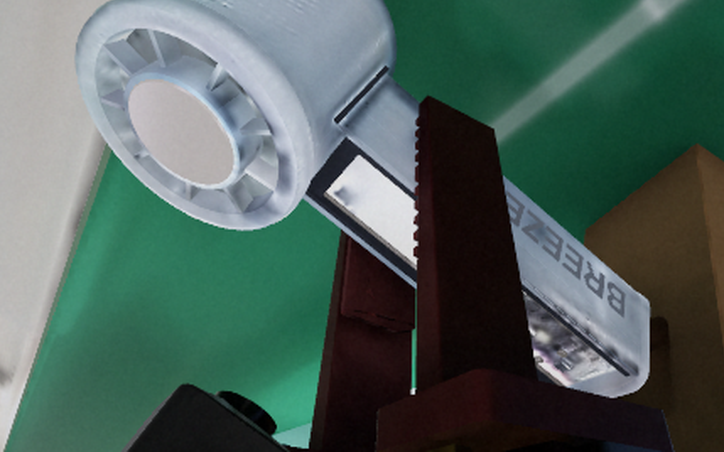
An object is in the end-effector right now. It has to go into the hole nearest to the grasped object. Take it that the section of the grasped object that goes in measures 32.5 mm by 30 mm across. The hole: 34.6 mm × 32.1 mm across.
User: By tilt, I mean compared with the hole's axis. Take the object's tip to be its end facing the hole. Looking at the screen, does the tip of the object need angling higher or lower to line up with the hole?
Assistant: Higher
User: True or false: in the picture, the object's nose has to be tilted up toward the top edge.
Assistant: True
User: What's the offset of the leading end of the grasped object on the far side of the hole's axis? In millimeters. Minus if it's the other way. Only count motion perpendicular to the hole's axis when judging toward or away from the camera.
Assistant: +0.4
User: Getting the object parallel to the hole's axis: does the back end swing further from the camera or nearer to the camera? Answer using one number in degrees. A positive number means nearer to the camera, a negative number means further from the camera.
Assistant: -5
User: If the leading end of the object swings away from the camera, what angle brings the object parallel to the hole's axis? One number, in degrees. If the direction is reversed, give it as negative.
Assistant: -5
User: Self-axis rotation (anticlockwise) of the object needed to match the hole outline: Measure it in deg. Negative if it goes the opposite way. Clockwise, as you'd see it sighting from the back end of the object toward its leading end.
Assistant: 0
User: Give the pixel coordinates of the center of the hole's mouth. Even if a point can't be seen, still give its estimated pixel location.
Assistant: (627, 378)
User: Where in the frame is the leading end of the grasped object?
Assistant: (607, 352)
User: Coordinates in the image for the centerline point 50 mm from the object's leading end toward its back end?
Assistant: (482, 248)
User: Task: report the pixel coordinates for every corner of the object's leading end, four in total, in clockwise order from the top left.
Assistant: (575, 325), (651, 293), (651, 389), (562, 413)
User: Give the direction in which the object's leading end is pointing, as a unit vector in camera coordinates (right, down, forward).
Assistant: [0.76, 0.64, 0.15]
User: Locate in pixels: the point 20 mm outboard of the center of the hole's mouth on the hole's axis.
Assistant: (572, 343)
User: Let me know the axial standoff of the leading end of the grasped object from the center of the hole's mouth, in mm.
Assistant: 9.1 mm
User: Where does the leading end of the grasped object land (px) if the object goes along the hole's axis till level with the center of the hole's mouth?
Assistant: (632, 368)
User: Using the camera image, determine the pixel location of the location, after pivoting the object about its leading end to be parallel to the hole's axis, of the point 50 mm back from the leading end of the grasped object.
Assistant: (467, 262)
